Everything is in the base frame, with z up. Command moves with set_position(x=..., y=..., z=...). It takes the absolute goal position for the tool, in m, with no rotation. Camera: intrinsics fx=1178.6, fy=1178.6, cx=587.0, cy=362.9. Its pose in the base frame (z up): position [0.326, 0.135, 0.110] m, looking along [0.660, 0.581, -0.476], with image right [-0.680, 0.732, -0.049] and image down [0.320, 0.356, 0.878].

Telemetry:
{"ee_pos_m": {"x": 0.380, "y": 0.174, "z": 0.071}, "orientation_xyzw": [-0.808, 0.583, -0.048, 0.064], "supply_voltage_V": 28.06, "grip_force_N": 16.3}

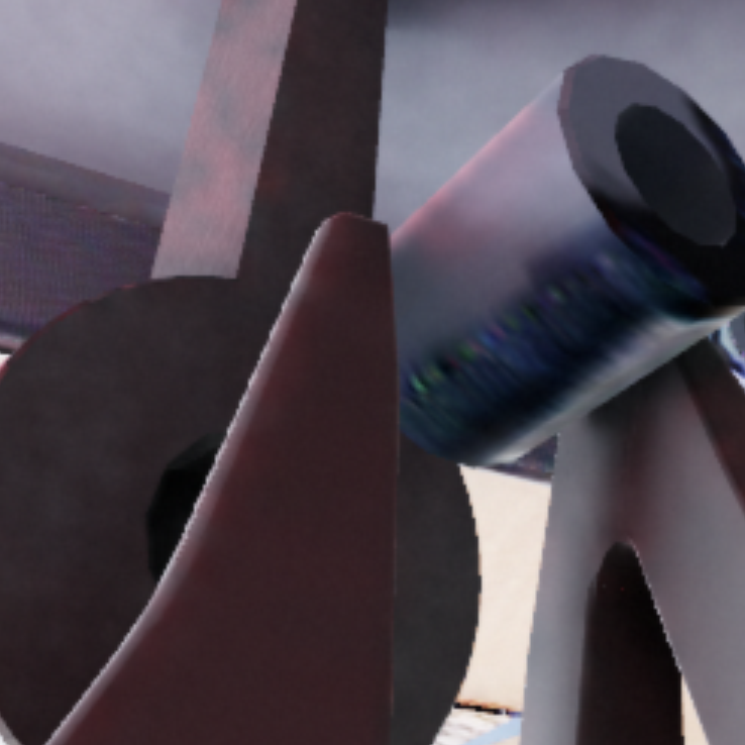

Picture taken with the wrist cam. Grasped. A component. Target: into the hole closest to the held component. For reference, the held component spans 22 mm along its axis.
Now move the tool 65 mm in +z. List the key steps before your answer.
Now at {"x": 0.380, "y": 0.174, "z": 0.071}
Move by {"x": 0.000, "y": 0.000, "z": 0.065}
x: 0.380 + 0.000 = 0.380
y: 0.174 + 0.000 = 0.174
z: 0.071 + 0.065 = 0.136
=> set_position(x=0.380, y=0.174, z=0.136)
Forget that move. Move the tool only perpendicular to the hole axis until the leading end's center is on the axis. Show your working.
Now at {"x": 0.380, "y": 0.174, "z": 0.071}
Move by {"x": 0.000, "y": 0.004, "z": 0.004}
x: 0.380 + 0.000 = 0.380
y: 0.174 + 0.004 = 0.178
z: 0.071 + 0.004 = 0.075
=> set_position(x=0.380, y=0.178, z=0.075)
